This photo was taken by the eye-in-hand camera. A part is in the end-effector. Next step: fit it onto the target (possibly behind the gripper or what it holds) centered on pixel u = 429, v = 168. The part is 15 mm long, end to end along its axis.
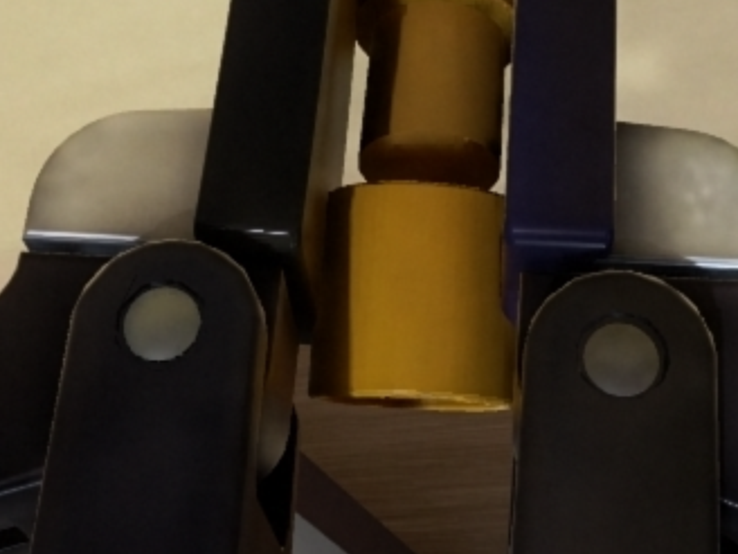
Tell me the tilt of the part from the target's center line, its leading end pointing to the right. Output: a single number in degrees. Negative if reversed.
-1.2
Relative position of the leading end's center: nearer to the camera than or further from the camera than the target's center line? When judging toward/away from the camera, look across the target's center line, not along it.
nearer
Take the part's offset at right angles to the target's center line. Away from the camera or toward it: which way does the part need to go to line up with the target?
away
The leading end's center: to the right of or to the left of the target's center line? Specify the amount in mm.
0.4 mm left
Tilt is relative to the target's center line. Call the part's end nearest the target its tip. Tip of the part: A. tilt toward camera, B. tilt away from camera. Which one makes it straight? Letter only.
B
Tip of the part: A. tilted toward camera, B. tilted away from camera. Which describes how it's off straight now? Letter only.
A
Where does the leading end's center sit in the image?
(422, 199)
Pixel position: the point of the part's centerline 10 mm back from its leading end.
(414, 331)
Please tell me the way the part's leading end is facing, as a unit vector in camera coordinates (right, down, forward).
[0.04, -0.96, 0.29]
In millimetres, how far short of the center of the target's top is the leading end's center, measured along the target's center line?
4.9 mm
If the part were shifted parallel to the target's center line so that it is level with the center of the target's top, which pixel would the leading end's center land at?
(426, 146)
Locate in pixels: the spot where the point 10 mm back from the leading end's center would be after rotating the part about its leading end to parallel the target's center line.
(412, 319)
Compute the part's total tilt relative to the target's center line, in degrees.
18.7
